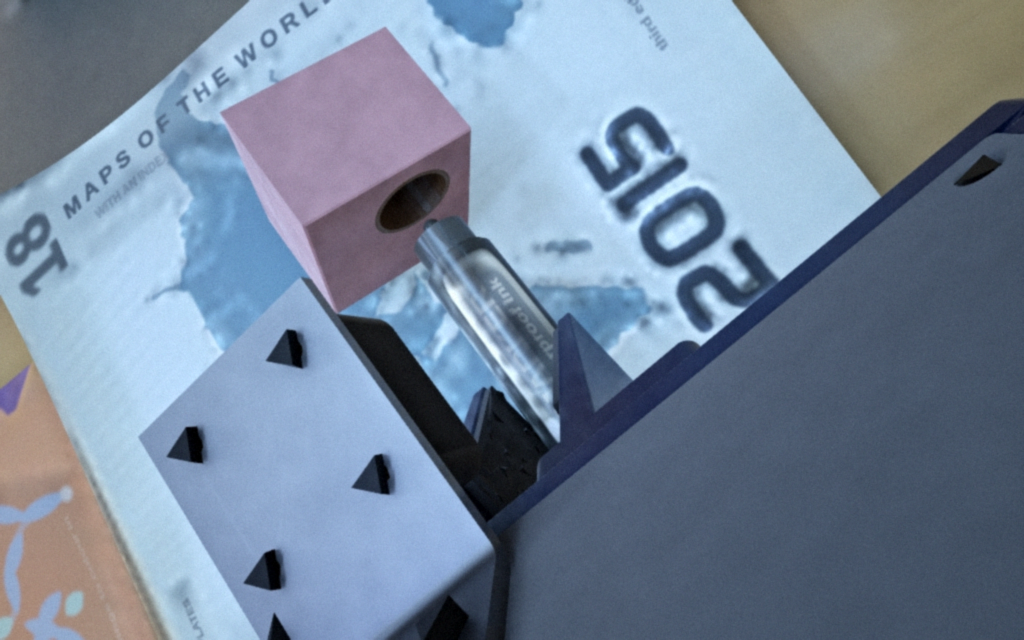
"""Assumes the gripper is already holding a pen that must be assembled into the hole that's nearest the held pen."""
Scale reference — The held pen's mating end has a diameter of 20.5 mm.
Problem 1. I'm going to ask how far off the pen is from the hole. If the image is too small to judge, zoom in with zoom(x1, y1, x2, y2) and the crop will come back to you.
zoom(350, 120, 660, 430)
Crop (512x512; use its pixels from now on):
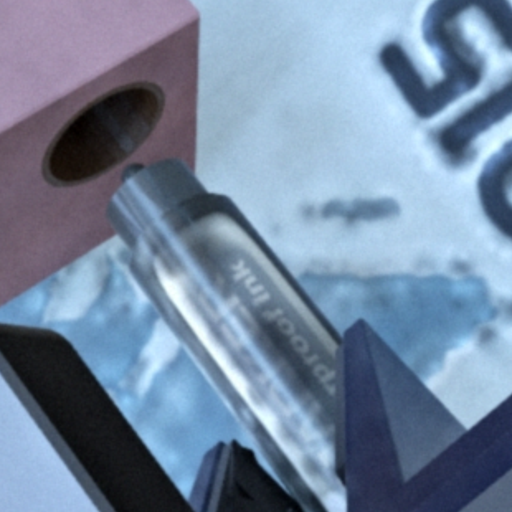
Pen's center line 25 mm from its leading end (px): (214, 279)
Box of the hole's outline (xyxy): [49, 88, 158, 181]
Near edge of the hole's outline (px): (85, 111)
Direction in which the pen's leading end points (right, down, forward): [-0.58, -0.75, 0.31]
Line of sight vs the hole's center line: 64°
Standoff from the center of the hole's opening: 0.0070 m
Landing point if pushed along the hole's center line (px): (103, 136)
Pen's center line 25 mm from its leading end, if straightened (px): (217, 280)
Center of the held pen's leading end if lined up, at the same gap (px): (128, 166)
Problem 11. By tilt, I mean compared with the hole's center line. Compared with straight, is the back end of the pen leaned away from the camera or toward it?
Toward the camera
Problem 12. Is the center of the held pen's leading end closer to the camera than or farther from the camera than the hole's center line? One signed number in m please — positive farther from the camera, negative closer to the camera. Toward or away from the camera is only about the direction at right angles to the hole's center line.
0.0001
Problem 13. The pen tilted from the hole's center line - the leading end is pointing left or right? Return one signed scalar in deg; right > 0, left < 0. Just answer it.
1
